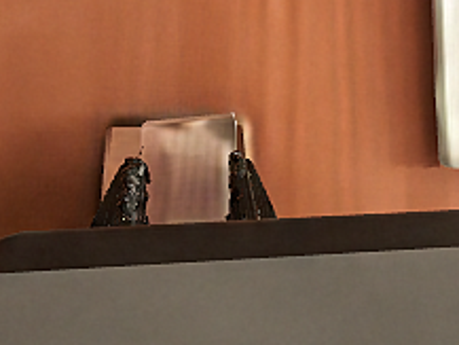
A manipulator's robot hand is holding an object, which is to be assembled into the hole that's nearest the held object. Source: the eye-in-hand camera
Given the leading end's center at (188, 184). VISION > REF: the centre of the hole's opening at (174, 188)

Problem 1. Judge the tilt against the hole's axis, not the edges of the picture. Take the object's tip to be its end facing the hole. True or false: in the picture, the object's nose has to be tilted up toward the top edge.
False
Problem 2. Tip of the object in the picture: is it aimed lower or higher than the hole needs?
higher
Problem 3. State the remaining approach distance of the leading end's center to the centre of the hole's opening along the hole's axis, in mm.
Unclear when looking along the axis: probably 1 to 17 mm. A look from the side would help.
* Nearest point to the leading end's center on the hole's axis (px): (173, 190)
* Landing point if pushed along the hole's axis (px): (188, 182)
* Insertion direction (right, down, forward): [-0.15, 0.07, 0.99]
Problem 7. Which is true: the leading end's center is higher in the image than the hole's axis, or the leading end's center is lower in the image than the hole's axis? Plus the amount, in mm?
Higher, 1.5 mm
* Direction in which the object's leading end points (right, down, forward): [-0.13, -0.11, 0.99]
